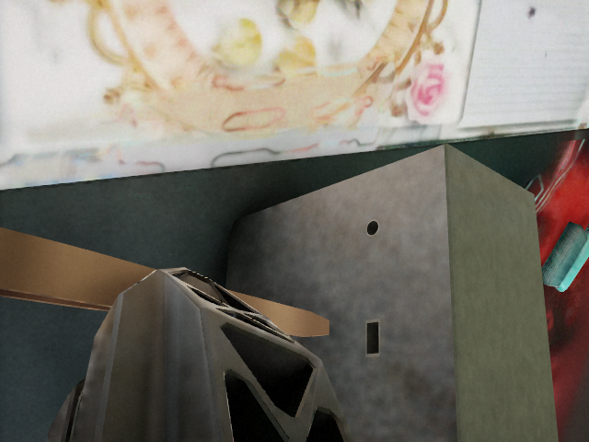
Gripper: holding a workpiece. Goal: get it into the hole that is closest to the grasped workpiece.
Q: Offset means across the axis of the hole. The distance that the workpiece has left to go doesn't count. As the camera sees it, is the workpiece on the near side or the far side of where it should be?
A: the far side

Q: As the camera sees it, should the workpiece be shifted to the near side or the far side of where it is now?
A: the near side

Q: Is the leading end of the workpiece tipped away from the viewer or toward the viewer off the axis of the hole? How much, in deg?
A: 1 degree toward

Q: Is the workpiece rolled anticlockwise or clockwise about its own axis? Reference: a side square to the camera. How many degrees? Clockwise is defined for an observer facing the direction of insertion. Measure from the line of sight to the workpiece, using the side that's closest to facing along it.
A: 15 degrees anticlockwise

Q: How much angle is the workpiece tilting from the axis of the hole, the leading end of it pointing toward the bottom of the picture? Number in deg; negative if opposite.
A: 0

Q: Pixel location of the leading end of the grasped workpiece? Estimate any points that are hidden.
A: (325,328)

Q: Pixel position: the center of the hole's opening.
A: (372,337)

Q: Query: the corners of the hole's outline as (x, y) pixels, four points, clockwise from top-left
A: (366,323), (378,321), (378,353), (366,354)

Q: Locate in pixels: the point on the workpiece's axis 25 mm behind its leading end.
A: (234,310)

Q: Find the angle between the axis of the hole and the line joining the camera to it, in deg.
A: 41

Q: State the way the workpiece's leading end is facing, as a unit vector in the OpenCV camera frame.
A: [0.75, 0.25, 0.62]

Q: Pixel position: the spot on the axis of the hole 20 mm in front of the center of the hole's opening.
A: (311,325)

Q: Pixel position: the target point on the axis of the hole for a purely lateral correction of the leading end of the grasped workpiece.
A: (334,330)

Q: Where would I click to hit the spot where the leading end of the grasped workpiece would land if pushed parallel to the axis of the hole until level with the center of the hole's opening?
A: (363,335)
